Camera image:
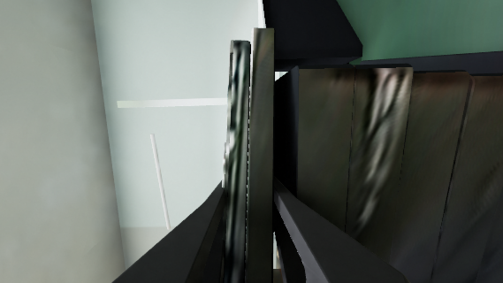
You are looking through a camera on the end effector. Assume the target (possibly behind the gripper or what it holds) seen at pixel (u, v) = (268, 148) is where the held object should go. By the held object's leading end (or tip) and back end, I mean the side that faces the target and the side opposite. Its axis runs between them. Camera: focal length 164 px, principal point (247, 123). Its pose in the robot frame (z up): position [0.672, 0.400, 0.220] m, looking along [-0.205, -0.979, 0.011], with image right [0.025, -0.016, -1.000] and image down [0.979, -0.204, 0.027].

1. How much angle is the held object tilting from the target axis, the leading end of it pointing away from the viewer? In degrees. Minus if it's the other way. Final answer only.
1
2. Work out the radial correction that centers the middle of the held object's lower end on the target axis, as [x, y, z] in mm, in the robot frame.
[-1.9, -1.2, 0.0]
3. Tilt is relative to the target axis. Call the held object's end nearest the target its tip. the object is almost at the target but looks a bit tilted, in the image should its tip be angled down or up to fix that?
its tip should be angled up.
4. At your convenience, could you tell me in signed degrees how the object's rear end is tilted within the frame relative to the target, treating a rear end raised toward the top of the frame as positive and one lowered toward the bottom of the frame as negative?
+3°
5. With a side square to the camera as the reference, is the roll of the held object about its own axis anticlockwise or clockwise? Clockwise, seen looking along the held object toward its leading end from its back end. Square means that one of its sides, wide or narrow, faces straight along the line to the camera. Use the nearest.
clockwise
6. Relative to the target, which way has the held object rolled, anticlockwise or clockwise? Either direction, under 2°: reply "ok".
anticlockwise
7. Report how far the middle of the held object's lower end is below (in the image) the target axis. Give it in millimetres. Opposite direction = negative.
1.9
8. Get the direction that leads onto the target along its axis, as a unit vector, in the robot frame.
[0.00, 0.00, -1.00]
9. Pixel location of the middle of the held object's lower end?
(258, 150)
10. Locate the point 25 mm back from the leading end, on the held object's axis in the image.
(238, 149)
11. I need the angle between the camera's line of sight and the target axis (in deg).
84°
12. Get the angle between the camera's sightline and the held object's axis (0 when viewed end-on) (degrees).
86°
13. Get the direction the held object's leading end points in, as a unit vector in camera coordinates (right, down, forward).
[1.00, 0.03, 0.00]
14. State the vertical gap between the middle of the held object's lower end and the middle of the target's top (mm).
13.0 mm
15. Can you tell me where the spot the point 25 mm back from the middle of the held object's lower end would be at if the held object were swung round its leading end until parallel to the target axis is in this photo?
(238, 150)
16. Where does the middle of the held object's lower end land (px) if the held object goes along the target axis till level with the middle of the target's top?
(268, 149)
